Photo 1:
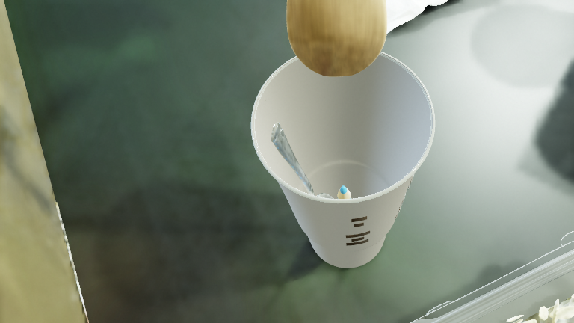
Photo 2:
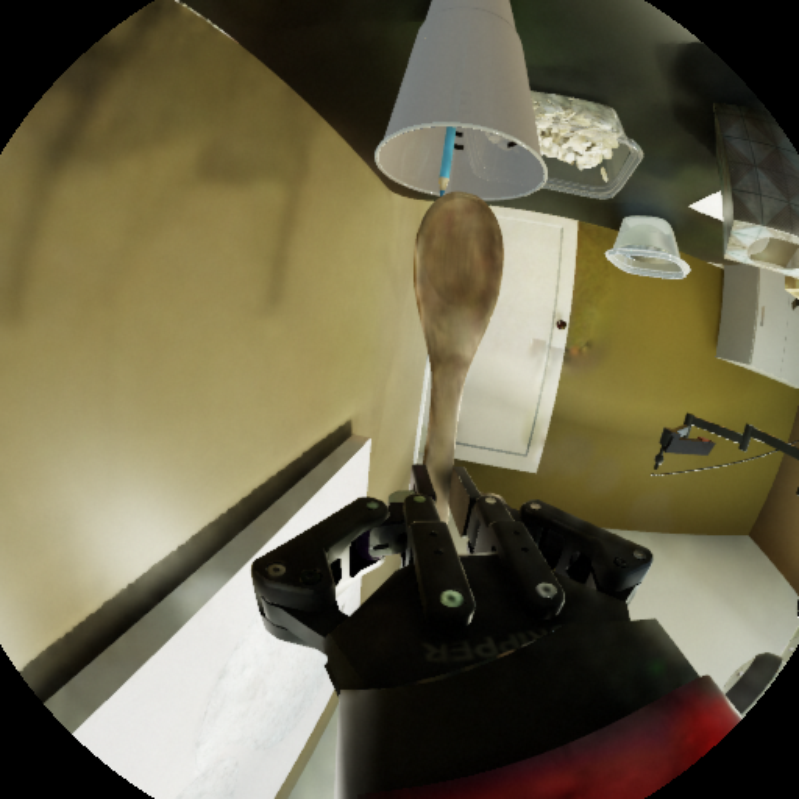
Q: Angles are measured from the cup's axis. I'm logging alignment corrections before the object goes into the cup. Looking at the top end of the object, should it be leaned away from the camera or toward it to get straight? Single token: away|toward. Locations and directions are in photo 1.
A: toward
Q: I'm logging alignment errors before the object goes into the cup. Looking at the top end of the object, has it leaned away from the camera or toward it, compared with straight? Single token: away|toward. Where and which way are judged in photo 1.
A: away
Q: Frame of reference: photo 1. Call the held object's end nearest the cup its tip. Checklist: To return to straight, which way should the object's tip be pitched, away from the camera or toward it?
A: The tip should be pitched 8° away from the camera.
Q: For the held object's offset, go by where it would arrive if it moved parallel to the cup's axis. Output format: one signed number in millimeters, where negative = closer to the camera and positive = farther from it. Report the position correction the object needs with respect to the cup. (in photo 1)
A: -14
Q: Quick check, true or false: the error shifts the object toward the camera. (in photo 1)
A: False
